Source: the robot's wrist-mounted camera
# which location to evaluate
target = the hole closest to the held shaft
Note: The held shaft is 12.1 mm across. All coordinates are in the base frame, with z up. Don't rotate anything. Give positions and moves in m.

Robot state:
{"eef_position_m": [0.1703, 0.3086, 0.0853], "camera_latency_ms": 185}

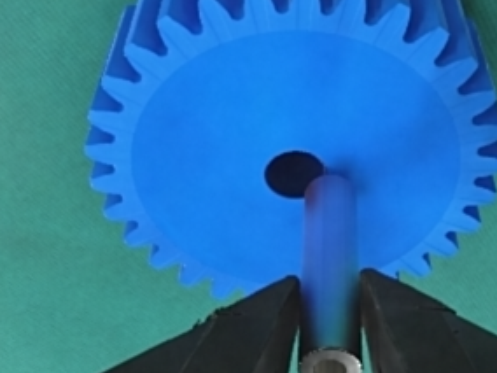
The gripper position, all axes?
[0.1703, 0.3086, 0.0853]

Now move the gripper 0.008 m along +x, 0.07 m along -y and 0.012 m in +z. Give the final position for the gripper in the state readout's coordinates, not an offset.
[0.1783, 0.2386, 0.0973]
